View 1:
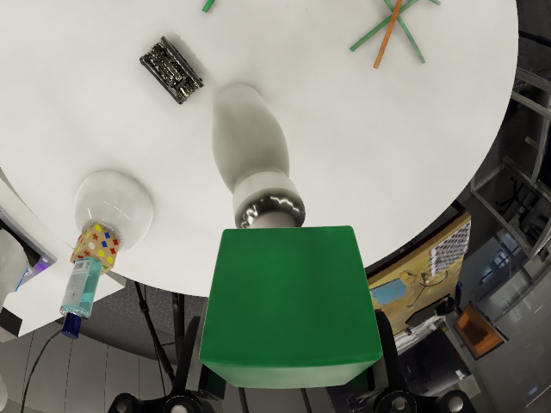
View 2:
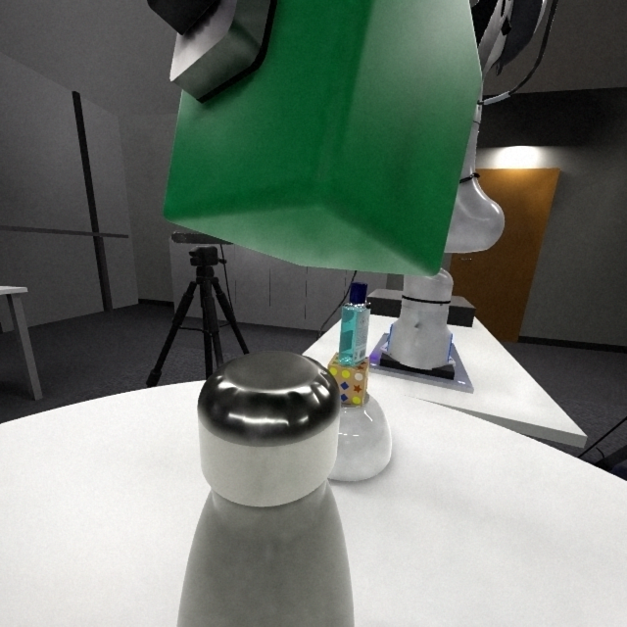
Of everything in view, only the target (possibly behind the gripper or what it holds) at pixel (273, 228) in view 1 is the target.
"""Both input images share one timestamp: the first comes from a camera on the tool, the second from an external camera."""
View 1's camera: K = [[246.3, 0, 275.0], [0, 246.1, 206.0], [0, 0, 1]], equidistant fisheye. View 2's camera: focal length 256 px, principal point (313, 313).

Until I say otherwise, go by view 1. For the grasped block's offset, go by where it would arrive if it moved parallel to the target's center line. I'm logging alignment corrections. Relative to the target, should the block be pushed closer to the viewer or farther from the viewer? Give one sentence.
It should be pushed farther from the viewer.

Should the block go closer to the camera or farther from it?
Farther

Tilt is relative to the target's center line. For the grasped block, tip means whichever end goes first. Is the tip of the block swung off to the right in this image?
Yes.

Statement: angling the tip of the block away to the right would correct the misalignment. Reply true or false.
false
